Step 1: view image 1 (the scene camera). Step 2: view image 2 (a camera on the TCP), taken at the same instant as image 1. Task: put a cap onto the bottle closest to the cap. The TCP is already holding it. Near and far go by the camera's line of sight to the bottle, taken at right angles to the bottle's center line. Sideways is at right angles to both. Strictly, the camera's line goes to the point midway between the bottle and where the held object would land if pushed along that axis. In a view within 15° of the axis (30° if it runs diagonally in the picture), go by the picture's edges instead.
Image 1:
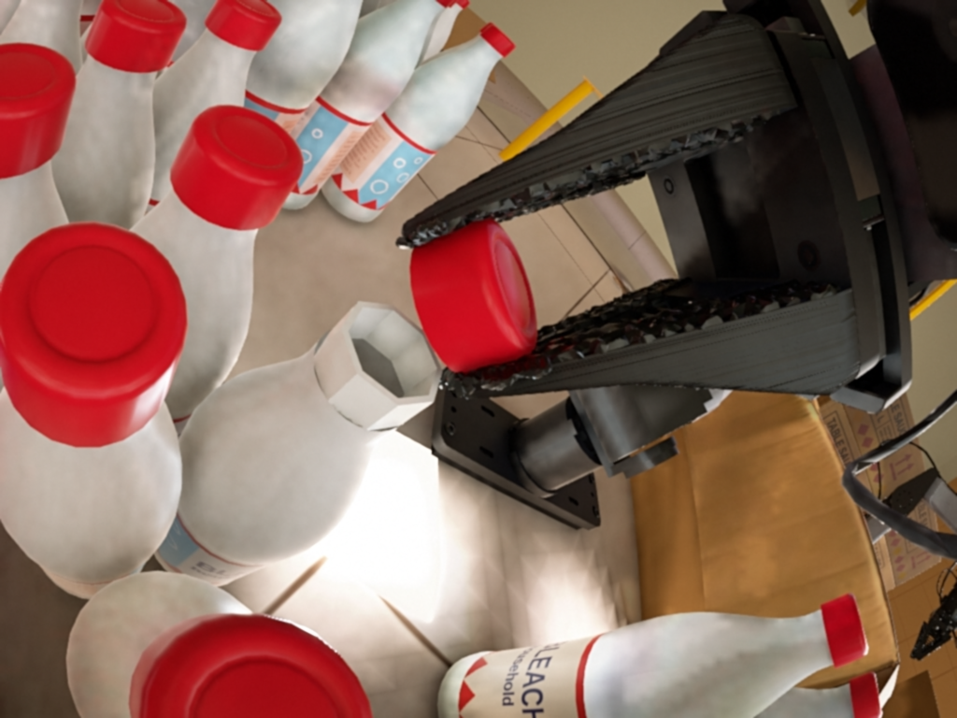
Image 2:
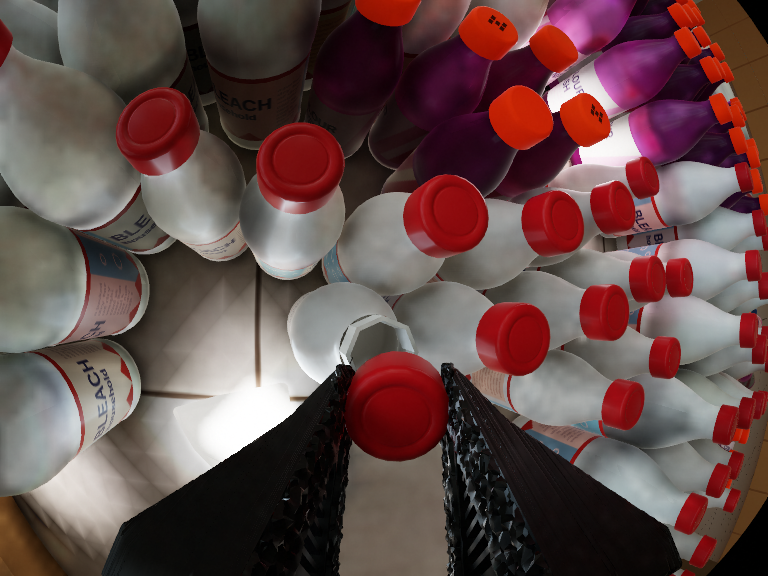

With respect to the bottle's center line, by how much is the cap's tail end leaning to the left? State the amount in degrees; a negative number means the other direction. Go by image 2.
19.8
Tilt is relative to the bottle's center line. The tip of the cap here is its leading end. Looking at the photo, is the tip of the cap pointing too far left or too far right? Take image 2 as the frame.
It's pointing too far right.
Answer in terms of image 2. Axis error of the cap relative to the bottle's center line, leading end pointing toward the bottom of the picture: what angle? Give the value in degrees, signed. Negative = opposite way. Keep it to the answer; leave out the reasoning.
-6.7
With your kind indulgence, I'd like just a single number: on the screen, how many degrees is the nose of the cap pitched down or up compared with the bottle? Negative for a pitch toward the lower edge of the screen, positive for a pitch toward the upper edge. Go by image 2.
+6.7°
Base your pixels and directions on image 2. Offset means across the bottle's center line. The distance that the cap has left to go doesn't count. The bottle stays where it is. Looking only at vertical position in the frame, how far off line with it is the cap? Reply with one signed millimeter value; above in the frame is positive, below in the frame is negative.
-12.4 mm
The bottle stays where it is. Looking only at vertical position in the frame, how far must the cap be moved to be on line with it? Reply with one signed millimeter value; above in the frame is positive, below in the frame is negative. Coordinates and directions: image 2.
+12.4 mm
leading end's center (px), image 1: [448, 304]
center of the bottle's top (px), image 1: [395, 351]
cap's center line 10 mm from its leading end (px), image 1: [493, 290]
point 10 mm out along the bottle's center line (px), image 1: [428, 322]
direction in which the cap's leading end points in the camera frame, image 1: [-0.90, 0.24, 0.36]
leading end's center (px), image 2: [396, 398]
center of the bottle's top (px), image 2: [383, 353]
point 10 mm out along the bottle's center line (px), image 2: [393, 358]
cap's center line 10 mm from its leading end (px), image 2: [396, 412]
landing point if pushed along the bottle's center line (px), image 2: [388, 391]
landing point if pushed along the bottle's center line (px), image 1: [422, 326]
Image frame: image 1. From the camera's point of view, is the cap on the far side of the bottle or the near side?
The far side
